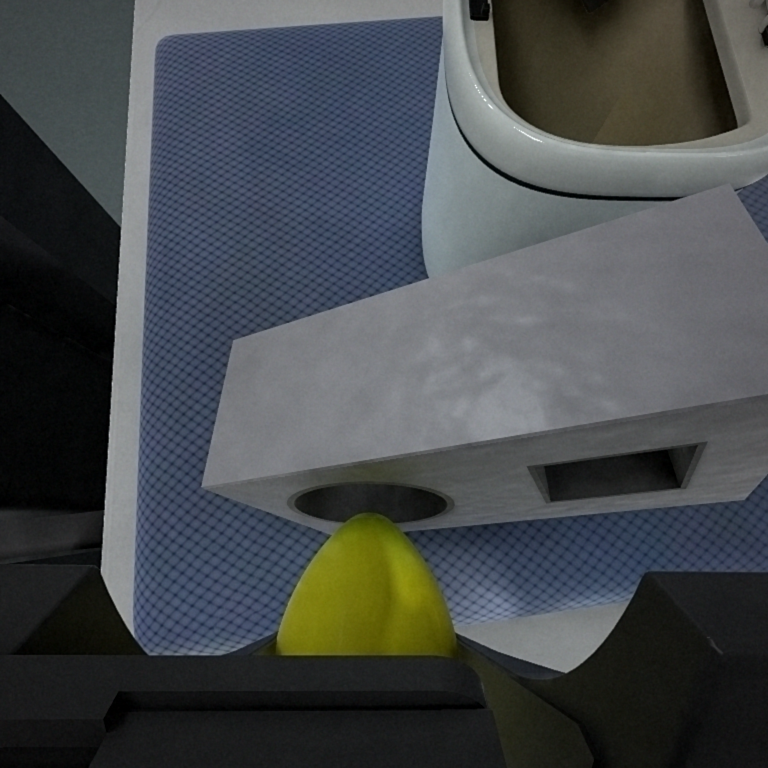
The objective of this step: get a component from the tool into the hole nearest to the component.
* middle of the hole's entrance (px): (371, 507)
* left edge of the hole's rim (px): (294, 506)
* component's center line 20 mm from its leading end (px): (368, 577)
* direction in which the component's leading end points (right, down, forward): [0.02, -0.93, 0.37]
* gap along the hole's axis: 2.8 mm
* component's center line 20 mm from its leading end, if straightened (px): (368, 577)
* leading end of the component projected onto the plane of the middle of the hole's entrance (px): (369, 504)
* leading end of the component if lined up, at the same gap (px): (370, 515)
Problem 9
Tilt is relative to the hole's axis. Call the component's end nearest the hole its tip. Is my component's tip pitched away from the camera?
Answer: No.
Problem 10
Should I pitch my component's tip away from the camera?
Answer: Yes.
